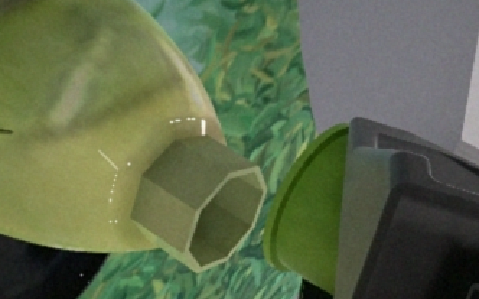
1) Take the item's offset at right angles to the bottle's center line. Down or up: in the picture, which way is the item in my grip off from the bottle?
up

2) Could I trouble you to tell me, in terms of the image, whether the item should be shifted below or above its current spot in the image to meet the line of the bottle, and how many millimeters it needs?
Below, 13.7 mm

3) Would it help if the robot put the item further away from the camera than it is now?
Yes
